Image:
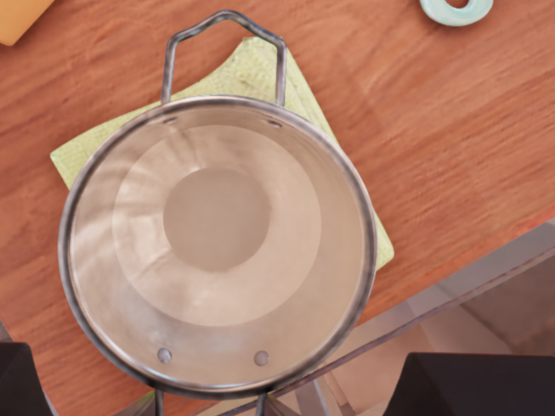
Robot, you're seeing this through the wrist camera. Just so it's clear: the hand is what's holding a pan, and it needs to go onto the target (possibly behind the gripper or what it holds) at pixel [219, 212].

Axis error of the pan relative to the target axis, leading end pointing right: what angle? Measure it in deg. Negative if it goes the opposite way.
0
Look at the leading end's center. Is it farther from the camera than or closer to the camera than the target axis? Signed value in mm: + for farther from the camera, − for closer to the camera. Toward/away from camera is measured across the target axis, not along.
0.6
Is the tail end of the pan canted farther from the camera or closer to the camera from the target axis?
farther
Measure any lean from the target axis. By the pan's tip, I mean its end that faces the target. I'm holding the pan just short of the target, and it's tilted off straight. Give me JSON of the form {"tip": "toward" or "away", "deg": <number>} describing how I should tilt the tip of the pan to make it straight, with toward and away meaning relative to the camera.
{"tip": "away", "deg": 3}
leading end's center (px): (217, 218)
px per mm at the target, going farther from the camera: 2.5
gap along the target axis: 5.0 mm
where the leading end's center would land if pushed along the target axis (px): (216, 213)
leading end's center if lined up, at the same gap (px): (219, 216)
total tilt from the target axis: 3°
